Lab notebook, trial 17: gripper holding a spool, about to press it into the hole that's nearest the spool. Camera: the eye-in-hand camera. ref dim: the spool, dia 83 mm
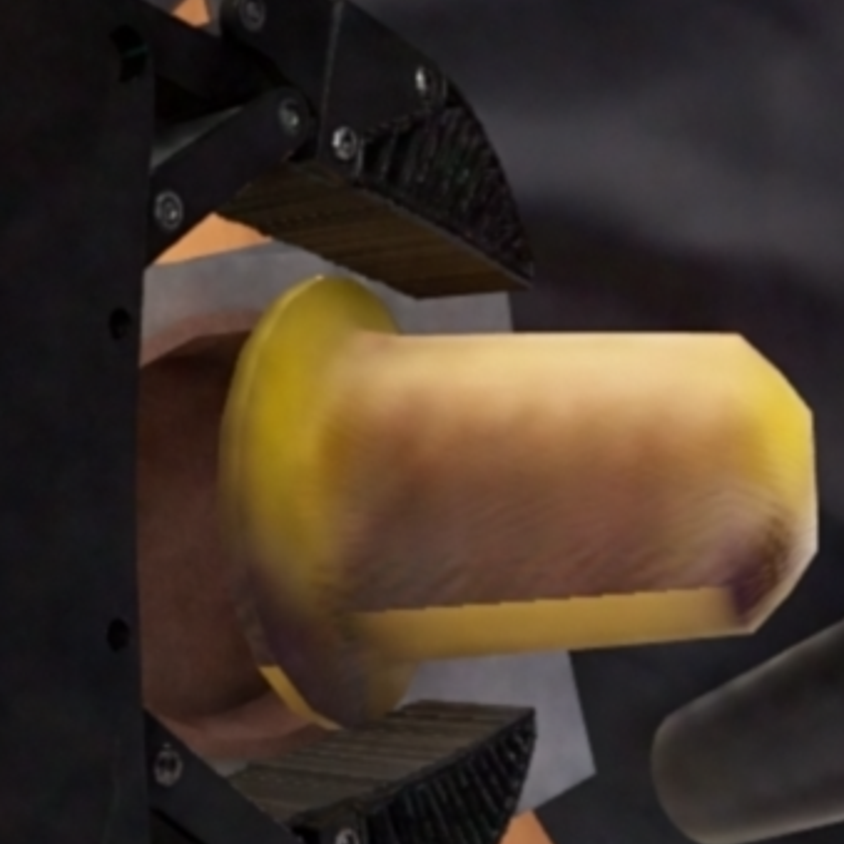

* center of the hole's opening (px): (255, 534)
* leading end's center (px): (339, 502)
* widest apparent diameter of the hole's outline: 408 px
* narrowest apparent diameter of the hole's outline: 343 px
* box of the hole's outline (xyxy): [70, 330, 414, 738]
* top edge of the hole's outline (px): (253, 329)
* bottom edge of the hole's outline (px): (273, 738)
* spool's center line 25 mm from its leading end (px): (457, 496)
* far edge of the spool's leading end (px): (424, 501)
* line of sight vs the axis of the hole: 25°
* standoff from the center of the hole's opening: 30 mm
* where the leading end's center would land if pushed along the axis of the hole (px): (274, 507)
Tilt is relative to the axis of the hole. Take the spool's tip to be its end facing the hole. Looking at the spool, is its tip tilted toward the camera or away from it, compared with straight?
toward
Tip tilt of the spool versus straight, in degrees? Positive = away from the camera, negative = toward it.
-32°
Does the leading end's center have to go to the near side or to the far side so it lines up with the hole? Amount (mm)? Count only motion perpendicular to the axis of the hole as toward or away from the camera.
near side, 5 mm
